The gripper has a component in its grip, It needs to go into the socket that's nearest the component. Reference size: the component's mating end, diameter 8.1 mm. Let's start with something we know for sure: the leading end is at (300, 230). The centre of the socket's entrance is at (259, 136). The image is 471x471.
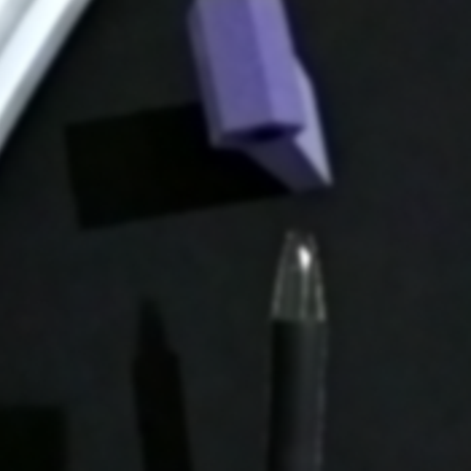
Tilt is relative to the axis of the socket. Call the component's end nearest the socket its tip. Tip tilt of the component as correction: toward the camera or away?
As correction, the tip should be tilted 11° away from the camera.

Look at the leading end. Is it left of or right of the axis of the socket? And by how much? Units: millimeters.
right, 4 mm

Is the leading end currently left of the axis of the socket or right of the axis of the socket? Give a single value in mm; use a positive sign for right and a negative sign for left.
+4

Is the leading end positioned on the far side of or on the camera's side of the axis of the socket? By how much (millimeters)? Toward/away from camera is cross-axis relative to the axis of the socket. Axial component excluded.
0 mm

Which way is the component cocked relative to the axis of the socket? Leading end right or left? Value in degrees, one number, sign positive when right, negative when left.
+10

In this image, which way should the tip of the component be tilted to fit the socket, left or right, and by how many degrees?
Left, 10 degrees
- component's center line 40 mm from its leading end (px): (294, 429)
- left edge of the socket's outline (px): (233, 140)
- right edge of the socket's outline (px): (285, 132)
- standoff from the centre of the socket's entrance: 20 mm
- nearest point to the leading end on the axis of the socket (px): (277, 233)
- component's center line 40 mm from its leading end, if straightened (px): (331, 436)
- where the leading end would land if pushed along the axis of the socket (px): (281, 132)
